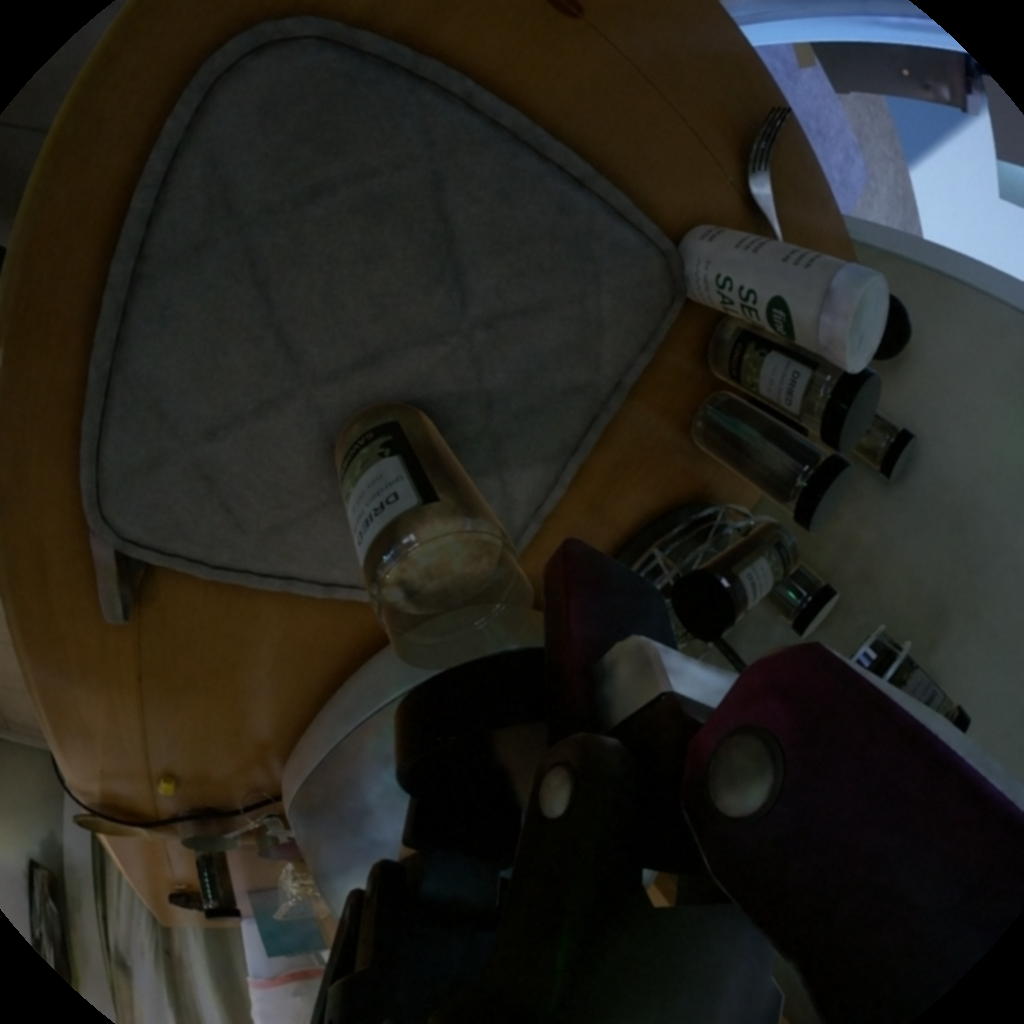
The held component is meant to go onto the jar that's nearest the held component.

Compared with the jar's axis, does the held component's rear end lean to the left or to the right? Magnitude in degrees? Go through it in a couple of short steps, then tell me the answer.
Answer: Leading end at (519, 718)
10 mm back along its center line: (529, 770)
If it were straight, that would be at (546, 765)
The difference has a component of 16.8 px to the left
At about 6.1 px/mm, that's 16.8 / 6.1 = 2.8 mm
Its rear end leans asin(2.8 / 10) = 16° that way, so its leading end points to the right
Answer: 16 degrees left
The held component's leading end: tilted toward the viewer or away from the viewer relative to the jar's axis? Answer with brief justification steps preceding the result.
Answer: If it were straight, the held component would be seen about 68° from end-on
It's seen about 64° from end-on
Its rear end leans 68 - 64 = 4° toward the viewer, so its leading end points away from the viewer
Answer: away
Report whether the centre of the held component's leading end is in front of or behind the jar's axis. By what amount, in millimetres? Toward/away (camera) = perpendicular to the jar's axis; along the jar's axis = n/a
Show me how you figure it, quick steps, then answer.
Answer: Leading end at (519, 718), jar at (465, 623)
Gap along the axis ≈ 31.2 mm
Pushed straight on, it lands at (455, 597)
Its miss has a component of 28.1 px toward the viewer
Scale that way ≈ 2.72 px/mm
Offset = 28.1 / 2.72 = 10.3 mm
Answer: 10.3 mm in front
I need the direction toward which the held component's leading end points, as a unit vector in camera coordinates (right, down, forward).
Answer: [-0.15, -0.60, 0.79]
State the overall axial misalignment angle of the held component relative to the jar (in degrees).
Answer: 17
